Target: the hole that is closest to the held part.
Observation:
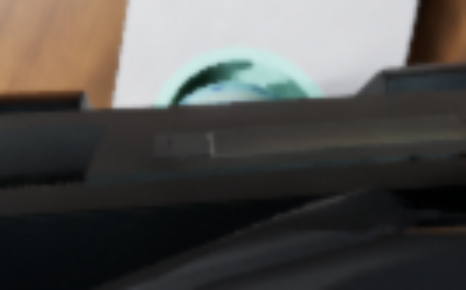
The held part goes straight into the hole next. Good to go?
No. Tilt the held part's back end 6 deg left, pivoting on its leading end. Move the held part 2 mm closer to the camera. Then guide it straight in.
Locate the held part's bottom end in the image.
(233, 153)
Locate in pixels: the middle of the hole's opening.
(241, 139)
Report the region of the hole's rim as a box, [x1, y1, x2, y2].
[162, 60, 322, 215]
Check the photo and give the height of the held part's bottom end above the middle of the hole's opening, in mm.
4
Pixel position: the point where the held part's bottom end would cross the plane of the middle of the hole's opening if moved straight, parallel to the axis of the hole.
(235, 147)
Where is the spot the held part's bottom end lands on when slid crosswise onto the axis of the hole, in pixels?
(240, 145)
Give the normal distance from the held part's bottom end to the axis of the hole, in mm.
2
